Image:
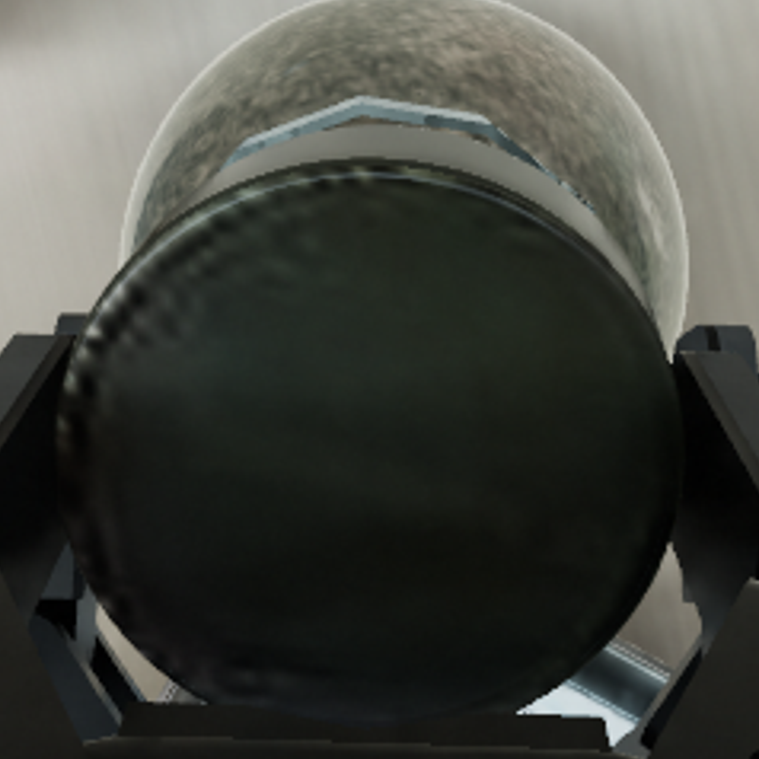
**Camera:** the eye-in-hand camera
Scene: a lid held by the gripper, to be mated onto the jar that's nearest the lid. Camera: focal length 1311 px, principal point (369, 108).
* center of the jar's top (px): (385, 356)
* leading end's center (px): (380, 401)
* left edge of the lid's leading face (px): (96, 408)
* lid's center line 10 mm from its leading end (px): (380, 439)
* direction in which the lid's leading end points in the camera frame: [0.01, -0.20, 0.98]
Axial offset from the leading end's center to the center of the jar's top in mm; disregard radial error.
Can't tell exactly from nearly end-on: about 0 to 12 mm. A look from the side would help.
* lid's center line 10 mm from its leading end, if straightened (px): (380, 428)
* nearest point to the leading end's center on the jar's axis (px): (385, 366)
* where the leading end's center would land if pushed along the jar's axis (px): (380, 390)
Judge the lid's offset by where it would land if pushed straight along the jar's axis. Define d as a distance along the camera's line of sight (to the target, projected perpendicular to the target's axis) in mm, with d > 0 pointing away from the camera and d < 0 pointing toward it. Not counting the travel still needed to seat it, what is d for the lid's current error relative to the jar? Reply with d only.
4
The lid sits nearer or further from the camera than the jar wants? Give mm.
Further, 4 mm.
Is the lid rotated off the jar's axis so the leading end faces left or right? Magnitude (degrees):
1 degree right
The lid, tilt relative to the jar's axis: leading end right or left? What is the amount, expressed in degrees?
1 degree right
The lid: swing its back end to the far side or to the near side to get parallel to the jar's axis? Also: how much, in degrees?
8 degrees to the near side
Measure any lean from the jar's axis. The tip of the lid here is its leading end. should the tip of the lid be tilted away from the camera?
yes
